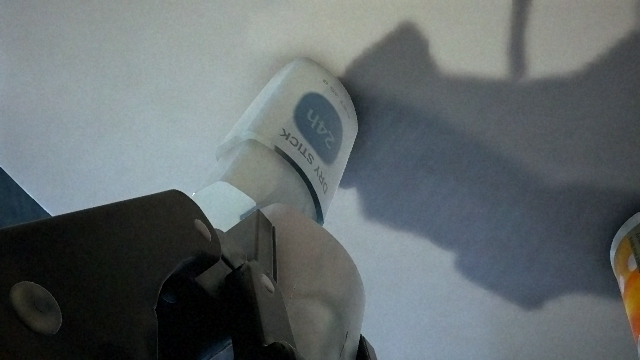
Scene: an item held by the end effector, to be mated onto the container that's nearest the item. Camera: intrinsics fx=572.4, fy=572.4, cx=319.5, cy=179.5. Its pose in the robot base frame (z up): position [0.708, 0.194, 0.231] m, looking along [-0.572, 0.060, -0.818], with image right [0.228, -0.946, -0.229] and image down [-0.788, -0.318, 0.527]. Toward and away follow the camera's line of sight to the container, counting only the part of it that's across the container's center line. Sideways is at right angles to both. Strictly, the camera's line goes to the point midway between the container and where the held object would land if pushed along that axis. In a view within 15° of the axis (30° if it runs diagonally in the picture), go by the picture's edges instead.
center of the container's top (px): (244, 236)
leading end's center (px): (303, 265)
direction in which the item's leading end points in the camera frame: [0.21, -0.53, 0.82]
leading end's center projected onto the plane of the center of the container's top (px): (308, 251)
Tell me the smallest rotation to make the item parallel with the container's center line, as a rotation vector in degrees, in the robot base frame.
[-1, 0, 0]
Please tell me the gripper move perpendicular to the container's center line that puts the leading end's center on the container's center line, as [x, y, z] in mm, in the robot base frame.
[-2.9, 20.6, 0.0]
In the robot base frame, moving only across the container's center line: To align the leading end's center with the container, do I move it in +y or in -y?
+y
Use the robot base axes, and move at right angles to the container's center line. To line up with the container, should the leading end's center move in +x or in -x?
-x
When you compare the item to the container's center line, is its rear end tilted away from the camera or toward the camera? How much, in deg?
toward, 1°
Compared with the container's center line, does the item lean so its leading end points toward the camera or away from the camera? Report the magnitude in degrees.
away, 1°
